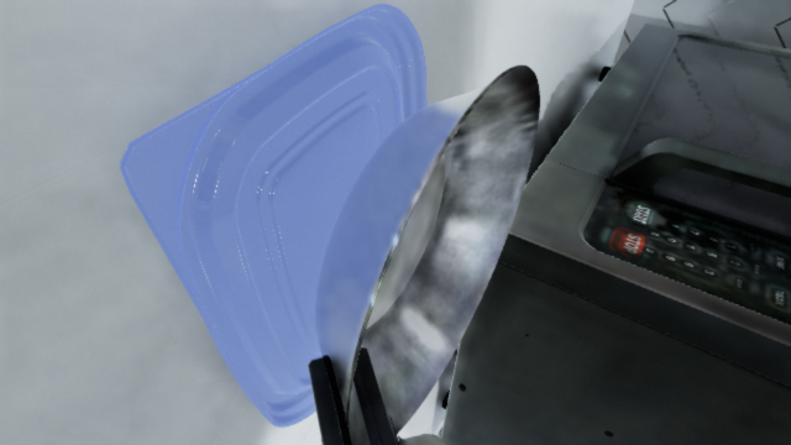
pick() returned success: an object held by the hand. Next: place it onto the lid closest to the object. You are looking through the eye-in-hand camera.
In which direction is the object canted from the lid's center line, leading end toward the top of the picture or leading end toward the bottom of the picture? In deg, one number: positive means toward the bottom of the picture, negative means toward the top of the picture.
0
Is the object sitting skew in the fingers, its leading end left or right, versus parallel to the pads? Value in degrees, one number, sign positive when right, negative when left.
-40
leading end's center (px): (393, 235)
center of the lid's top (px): (349, 246)
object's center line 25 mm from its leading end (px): (454, 262)
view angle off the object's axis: 68°
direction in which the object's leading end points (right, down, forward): [-0.85, -0.36, 0.38]
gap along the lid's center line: 15.0 mm
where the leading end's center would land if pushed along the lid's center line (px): (360, 220)
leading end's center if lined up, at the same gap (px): (381, 261)
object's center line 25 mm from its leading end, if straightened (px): (454, 262)
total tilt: 1°
